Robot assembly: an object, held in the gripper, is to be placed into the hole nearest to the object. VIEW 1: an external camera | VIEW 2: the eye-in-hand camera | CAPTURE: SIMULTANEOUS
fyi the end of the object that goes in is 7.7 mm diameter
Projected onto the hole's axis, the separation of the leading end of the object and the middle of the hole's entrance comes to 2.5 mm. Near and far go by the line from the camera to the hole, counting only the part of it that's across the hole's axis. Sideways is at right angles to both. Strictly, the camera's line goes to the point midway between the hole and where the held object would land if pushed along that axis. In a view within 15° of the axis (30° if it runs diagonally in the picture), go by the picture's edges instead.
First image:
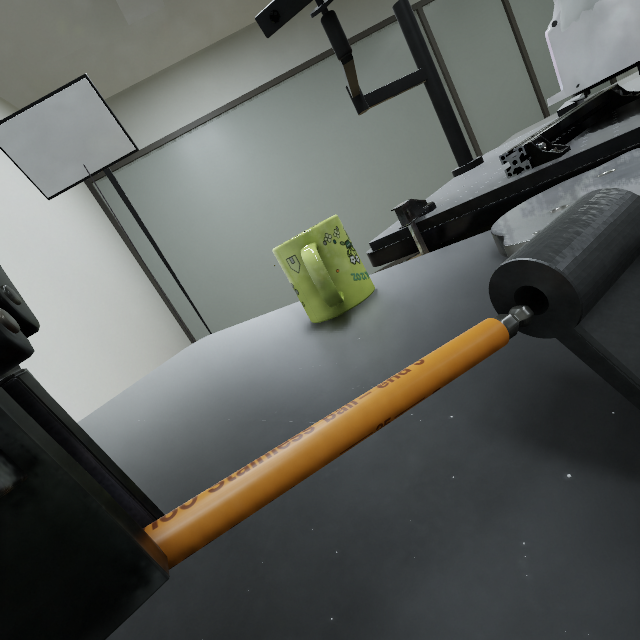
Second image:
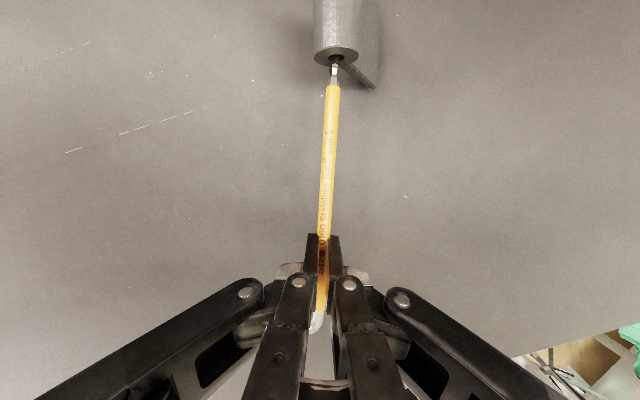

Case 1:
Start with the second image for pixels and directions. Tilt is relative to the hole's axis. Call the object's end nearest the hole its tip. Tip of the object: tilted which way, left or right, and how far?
4° to the right

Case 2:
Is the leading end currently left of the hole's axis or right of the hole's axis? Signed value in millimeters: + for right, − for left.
-0.7

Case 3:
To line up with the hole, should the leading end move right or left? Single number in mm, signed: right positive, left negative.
0.7

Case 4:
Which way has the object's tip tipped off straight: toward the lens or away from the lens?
Away from the lens, by 8°.

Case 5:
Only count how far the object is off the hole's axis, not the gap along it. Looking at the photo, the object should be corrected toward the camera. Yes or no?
Yes

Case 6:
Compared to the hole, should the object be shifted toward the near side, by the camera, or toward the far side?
Toward the near side, 2.0 mm.
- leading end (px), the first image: [526, 312]
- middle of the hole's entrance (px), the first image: [530, 300]
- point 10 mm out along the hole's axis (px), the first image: [509, 321]
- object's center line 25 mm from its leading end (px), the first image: [458, 356]
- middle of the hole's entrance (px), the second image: [336, 58]
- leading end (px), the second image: [334, 65]
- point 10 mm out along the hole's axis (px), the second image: [335, 79]
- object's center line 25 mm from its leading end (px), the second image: [331, 113]
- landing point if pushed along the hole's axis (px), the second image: [334, 59]
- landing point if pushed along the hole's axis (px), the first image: [531, 307]
